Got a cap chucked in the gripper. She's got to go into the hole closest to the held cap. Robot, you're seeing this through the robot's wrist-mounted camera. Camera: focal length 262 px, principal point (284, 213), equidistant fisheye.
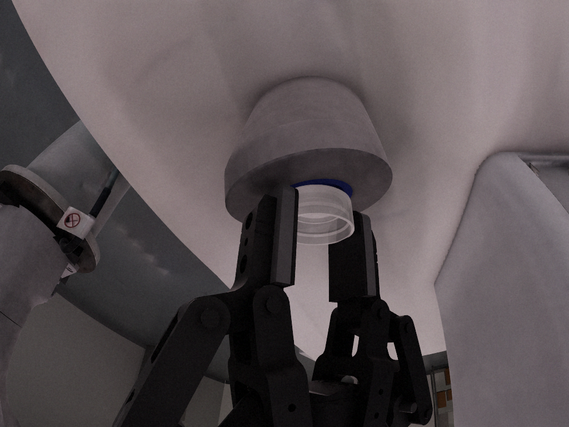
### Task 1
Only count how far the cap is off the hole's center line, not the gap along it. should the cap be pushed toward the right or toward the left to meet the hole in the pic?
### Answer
toward the left
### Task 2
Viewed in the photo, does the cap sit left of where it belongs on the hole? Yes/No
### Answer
No
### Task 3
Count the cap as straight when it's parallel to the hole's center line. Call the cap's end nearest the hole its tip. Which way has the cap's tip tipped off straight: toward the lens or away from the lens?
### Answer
Away from the lens, by 6°.
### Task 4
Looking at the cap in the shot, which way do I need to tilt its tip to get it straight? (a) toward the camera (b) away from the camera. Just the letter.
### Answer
a
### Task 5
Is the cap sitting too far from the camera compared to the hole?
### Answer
No
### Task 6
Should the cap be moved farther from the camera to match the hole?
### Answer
Yes
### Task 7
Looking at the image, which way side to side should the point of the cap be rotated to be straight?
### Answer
Left
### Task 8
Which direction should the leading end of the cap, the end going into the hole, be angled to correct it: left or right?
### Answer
left
